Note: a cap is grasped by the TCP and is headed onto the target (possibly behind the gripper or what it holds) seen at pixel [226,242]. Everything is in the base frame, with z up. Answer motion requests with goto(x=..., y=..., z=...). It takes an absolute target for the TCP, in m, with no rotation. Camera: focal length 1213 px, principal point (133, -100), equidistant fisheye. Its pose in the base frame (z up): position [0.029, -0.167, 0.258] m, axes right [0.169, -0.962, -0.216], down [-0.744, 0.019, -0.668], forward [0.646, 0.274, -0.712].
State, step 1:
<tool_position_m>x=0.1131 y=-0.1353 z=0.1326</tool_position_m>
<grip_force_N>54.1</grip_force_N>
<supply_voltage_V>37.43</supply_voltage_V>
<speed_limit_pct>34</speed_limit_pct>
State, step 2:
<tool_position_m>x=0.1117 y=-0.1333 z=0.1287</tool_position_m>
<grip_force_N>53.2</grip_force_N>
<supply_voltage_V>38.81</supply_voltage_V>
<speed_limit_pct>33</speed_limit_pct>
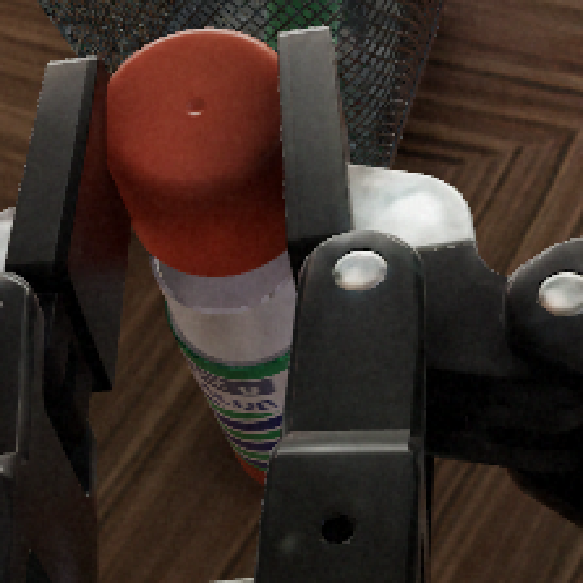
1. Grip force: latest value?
53.2 N
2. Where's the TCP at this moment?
x=0.1117 y=-0.1333 z=0.1287
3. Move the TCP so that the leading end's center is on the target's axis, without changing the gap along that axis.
goto(x=0.1113, y=-0.1315, z=0.1287)
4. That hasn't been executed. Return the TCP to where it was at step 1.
goto(x=0.1131, y=-0.1353, z=0.1326)
